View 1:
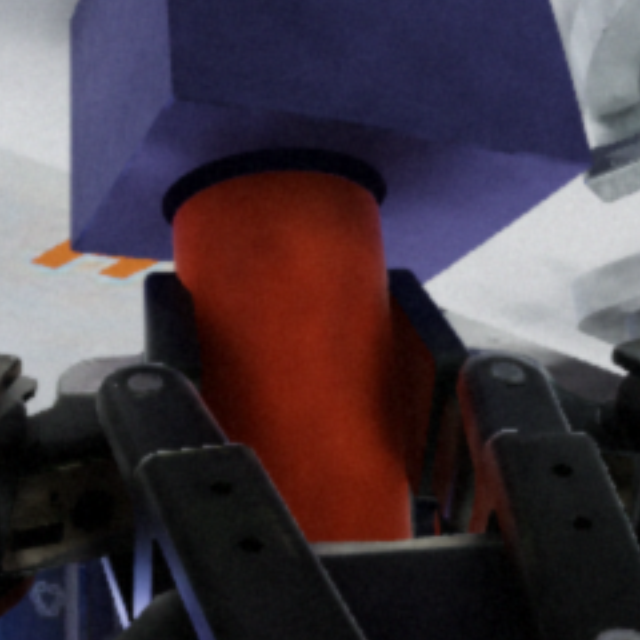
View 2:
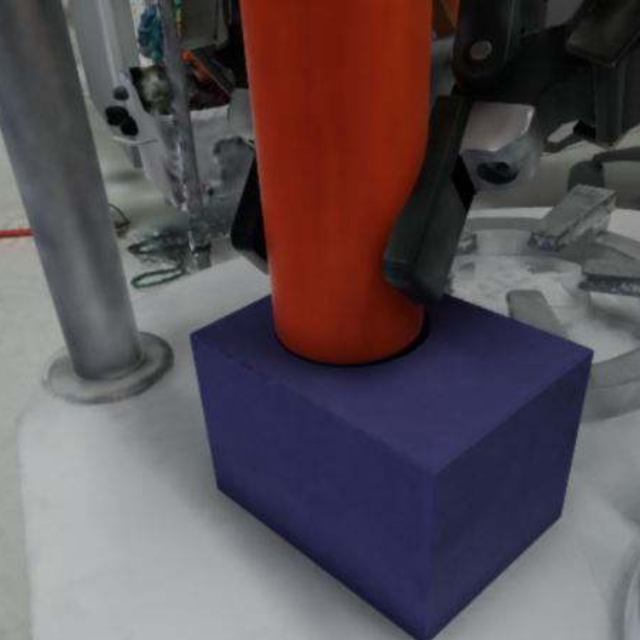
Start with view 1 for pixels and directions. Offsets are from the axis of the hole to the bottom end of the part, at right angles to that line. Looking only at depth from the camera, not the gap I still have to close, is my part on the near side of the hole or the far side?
It's on the far side.
